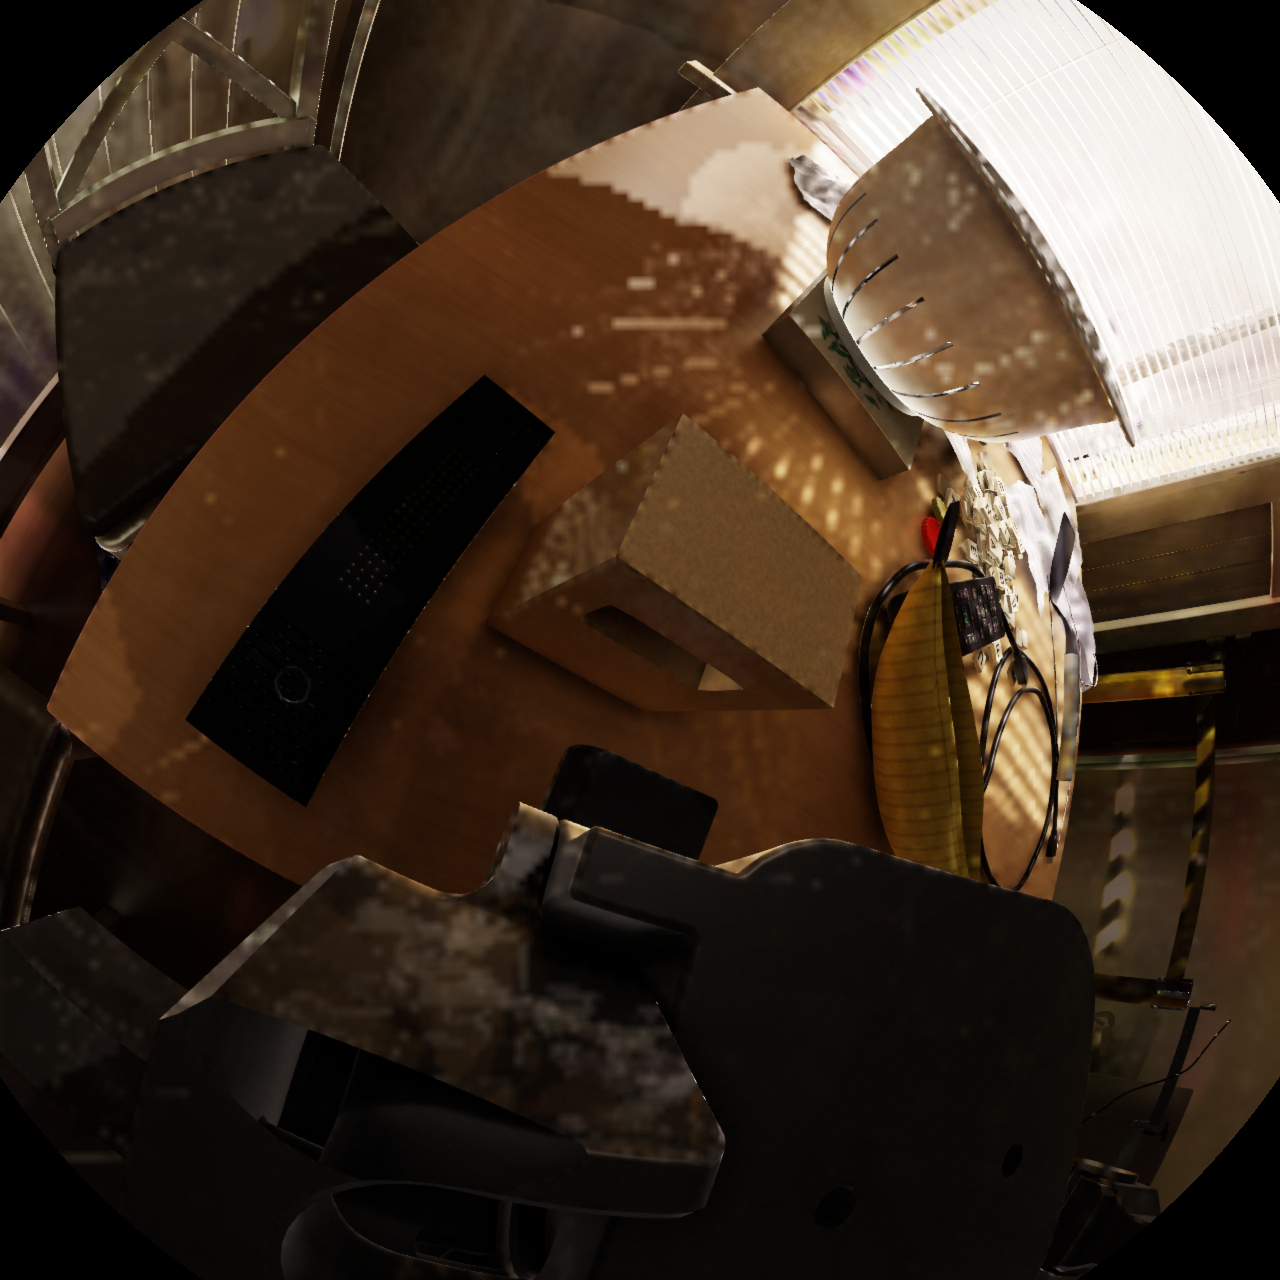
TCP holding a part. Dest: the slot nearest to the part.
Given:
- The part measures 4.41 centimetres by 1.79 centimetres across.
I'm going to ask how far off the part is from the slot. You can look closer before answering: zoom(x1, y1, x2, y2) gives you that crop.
zoom(490, 490, 860, 860)
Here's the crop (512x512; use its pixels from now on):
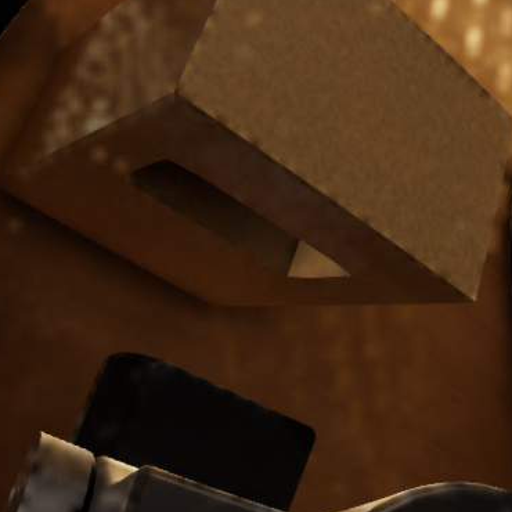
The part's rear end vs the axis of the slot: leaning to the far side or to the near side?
far side
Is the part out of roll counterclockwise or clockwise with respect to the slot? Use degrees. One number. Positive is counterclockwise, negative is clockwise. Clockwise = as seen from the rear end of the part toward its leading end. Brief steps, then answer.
Across its leading end, its midline runs from (128, 348) to (292, 422)
Matched to the slot, that would run from (121, 346) to (299, 424)
So it's rolled about 7° clockwise
Answer: -7
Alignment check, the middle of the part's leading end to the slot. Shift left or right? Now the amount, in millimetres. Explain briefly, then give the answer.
Leading end at (217, 389), slot at (238, 226)
Gap along the axis ≈ 32.1 mm
Pushed straight in, it lands at (273, 238)
Its miss has a component of 37.3 px right
Scale that way ≈ 4.99 px/mm
Offset = 37.3 / 4.99 = 7.5 mm
Answer: 7.5 mm left
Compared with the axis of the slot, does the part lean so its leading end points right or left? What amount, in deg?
1 deg right
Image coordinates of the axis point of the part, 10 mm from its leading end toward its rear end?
(198, 438)
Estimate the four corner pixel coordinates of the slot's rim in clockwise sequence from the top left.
(116, 175), (170, 157), (355, 275), (289, 279)
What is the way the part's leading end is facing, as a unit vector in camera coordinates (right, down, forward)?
[0.36, -0.89, 0.29]
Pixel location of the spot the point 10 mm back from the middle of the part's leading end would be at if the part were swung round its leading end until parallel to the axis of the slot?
(199, 438)
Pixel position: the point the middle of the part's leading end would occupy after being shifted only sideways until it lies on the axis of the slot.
(180, 375)
